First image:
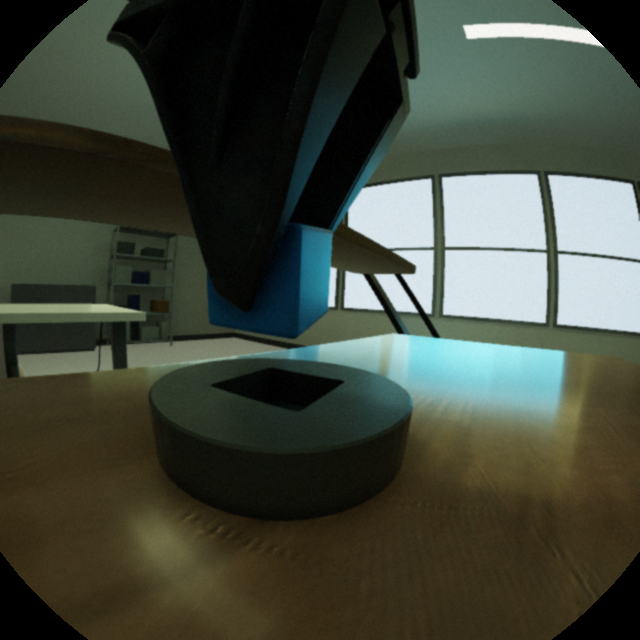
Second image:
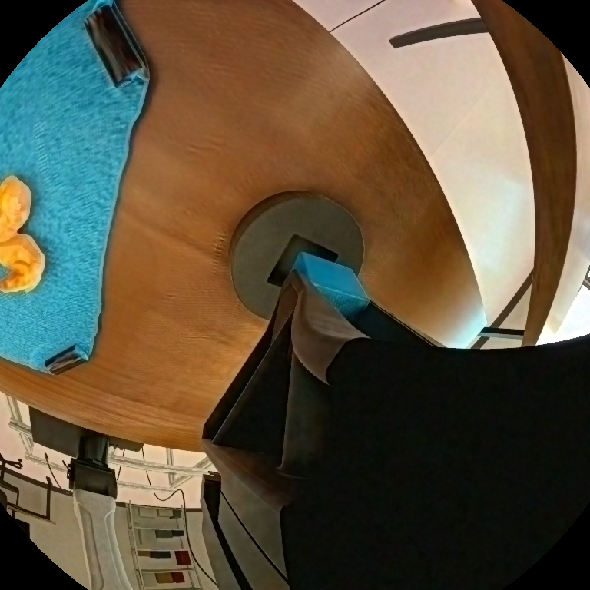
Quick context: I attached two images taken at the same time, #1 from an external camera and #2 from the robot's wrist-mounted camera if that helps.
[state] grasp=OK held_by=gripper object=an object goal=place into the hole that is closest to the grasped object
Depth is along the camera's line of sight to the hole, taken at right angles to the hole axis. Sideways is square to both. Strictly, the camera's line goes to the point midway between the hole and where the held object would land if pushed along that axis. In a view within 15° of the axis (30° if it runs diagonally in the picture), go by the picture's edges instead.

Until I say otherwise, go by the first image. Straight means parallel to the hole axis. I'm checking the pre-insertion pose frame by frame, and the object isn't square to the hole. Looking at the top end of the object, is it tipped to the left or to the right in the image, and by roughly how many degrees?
To the left, about 2°
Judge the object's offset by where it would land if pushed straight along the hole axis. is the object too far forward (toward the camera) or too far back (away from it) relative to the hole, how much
too far forward, 1.4 mm
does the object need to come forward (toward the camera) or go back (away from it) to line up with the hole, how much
back, 1.4 mm
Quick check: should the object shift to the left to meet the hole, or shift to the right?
It should shift to the right.
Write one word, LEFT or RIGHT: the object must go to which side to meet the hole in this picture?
RIGHT
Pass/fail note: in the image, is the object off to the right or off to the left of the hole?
Off to the left
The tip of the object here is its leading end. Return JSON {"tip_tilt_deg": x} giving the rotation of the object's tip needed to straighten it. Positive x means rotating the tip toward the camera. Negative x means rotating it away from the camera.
{"tip_tilt_deg": 13}
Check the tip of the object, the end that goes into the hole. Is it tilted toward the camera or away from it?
Away from it
